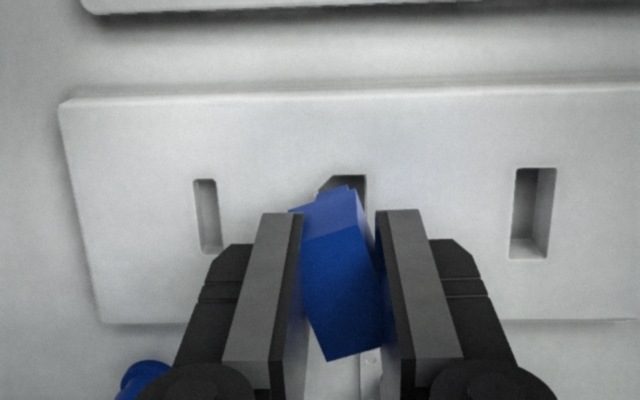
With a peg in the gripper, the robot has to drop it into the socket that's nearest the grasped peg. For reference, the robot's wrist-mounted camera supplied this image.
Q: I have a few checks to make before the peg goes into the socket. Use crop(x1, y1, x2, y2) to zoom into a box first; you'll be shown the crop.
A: crop(240, 140, 420, 320)
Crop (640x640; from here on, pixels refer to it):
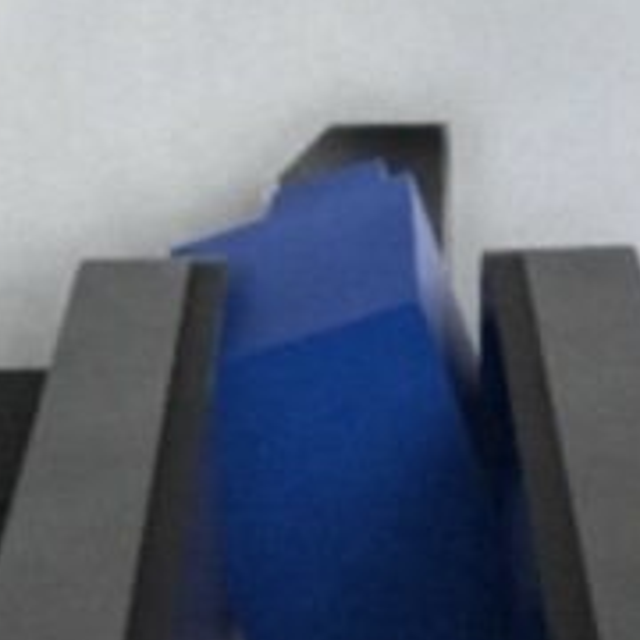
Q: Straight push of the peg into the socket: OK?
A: Yes. It's lined up and straight, so slide it straight in.
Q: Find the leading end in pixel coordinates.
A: [359, 316]
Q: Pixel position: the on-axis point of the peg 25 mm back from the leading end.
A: [361, 552]
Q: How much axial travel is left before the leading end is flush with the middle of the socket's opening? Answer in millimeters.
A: 4.8 mm
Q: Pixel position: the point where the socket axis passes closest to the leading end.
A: [358, 319]
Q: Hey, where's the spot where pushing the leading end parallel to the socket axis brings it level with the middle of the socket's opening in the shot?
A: [360, 280]
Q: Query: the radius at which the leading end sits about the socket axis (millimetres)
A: 0.2 mm
